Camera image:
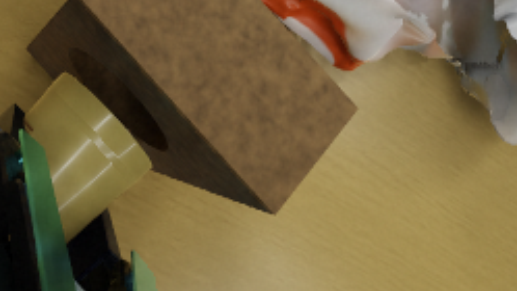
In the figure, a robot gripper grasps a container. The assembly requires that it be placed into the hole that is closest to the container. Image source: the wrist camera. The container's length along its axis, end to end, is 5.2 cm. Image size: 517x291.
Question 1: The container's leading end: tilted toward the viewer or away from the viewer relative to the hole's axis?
Toward
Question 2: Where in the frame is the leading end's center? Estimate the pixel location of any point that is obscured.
[106, 118]
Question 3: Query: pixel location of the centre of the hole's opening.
[115, 99]
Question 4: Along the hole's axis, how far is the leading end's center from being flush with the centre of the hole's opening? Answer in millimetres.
8.0 mm
